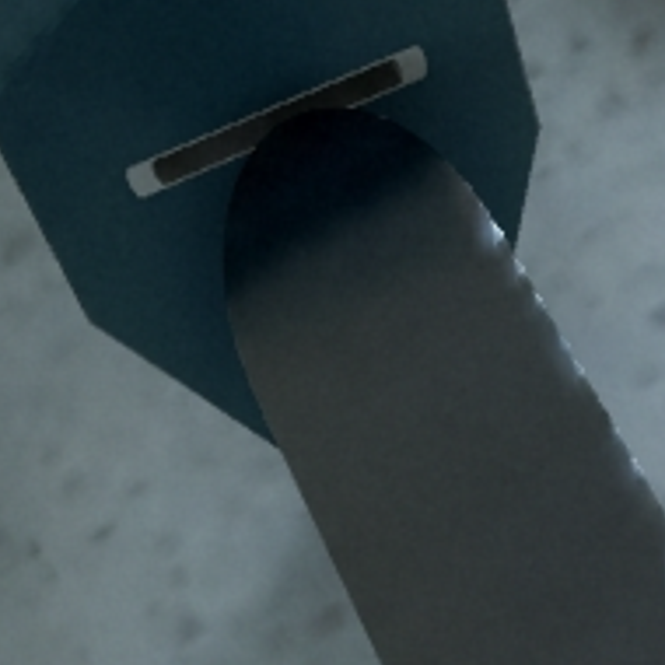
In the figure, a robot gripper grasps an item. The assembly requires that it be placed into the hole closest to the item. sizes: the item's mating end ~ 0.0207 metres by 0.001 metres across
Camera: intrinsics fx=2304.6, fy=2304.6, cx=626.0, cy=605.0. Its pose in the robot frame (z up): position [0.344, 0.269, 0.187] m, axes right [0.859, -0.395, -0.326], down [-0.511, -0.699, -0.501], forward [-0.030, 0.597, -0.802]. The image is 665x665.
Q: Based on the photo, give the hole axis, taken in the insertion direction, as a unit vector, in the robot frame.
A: [0.00, 1.00, 0.00]

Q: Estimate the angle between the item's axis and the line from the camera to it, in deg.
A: 43.4

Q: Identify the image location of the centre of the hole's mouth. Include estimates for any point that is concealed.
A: (278,121)

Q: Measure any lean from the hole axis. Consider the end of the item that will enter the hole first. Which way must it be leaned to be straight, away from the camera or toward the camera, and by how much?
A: Away from the camera, 4.2°

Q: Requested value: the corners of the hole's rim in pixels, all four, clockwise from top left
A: (148,162), (397,56), (405,82), (160,187)

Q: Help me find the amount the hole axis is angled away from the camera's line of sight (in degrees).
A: 39.0

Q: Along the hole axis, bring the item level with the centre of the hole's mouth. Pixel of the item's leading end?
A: (275,121)

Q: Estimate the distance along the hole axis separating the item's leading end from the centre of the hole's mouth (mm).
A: 1.0

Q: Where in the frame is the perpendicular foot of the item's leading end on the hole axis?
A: (282,128)

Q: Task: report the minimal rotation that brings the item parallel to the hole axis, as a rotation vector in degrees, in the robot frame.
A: [-4, 0, 1]

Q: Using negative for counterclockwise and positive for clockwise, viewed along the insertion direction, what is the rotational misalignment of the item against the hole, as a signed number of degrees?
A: -17.2°

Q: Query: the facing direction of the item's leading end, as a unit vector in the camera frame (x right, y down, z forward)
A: [-0.41, -0.74, 0.54]
